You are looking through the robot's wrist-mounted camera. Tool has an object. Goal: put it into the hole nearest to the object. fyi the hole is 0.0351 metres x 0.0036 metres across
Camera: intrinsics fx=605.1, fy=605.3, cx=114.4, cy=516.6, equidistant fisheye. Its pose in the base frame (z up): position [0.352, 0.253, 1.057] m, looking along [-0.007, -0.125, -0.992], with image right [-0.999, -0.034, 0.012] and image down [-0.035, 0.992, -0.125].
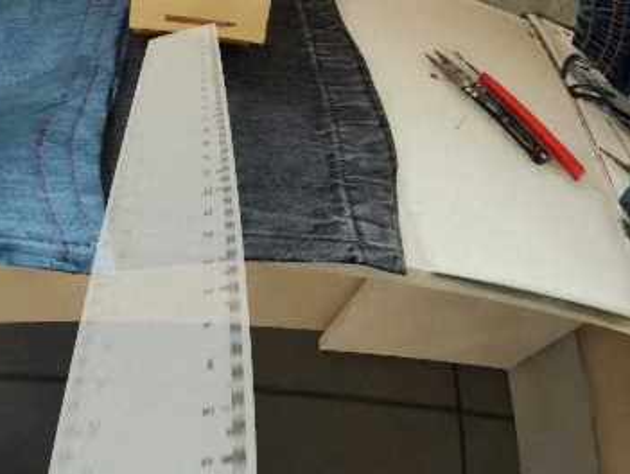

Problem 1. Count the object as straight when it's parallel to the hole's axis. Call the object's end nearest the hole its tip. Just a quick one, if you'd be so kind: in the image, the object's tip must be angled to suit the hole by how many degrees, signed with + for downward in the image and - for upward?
+5°
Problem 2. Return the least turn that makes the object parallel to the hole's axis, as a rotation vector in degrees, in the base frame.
[5, -1, 1]
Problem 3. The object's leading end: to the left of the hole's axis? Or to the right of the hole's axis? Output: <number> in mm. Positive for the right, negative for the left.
-8.7
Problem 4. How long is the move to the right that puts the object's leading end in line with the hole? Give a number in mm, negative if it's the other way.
8.7
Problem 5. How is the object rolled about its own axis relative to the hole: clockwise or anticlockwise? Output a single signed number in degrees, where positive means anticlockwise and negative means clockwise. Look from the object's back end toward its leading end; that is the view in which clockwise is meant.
24
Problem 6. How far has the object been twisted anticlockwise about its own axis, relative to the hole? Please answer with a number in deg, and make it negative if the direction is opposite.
24
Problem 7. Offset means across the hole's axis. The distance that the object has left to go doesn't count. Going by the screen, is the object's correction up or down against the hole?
The correction is up on the screen.
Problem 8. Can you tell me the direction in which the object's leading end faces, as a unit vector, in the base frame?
[-0.08, -0.92, -0.39]
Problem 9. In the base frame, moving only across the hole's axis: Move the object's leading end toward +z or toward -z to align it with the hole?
+z
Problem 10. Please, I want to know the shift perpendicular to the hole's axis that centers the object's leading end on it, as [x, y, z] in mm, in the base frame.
[-8.5, -2.5, 5.5]
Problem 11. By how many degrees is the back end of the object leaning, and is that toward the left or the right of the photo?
2°, toward the left.
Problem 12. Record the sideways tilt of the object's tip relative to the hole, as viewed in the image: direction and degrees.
Right, 2°
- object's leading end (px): (182, 32)
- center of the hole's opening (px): (200, 21)
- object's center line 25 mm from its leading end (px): (181, 44)
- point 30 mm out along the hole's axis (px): (203, 29)
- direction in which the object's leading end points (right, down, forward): [0.10, -0.86, 0.51]
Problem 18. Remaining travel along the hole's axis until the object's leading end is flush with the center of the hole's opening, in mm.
Hard to tell from nearly end-on: probably 0 to 15 mm. A side view would settle it.
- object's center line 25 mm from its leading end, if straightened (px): (183, 39)
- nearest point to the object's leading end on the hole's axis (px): (200, 23)
